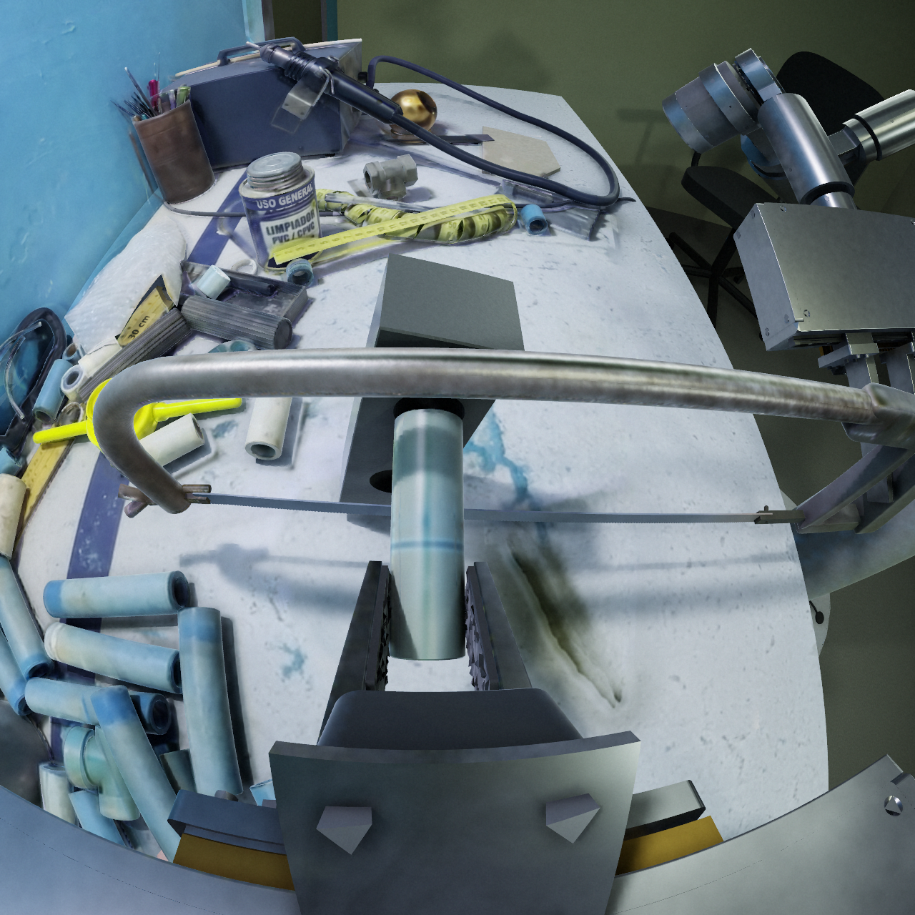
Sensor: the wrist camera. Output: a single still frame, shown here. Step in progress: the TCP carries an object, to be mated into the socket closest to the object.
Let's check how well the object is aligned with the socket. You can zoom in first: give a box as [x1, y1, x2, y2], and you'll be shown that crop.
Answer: [240, 330, 610, 700]
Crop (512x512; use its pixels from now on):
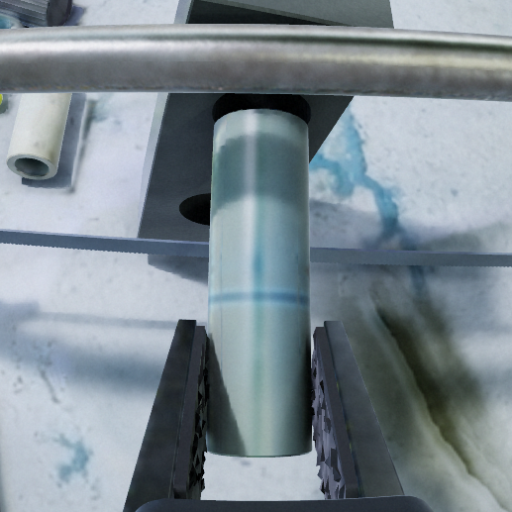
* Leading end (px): [261, 127]
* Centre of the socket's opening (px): [261, 114]
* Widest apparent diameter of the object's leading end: 94 px
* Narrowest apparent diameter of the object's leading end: 38 px
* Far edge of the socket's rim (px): [261, 141]
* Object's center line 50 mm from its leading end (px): [259, 324]
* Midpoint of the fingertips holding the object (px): [259, 365]
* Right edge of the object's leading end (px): [308, 128]
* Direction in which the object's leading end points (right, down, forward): [-0.01, -0.94, 0.33]
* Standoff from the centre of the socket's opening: 4 mm
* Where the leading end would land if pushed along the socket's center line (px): [261, 115]
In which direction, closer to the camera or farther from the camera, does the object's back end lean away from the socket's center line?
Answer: Farther
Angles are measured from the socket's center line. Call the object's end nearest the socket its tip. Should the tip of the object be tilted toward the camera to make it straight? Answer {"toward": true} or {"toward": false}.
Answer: {"toward": false}
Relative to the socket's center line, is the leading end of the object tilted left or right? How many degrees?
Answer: Right, 0.4°
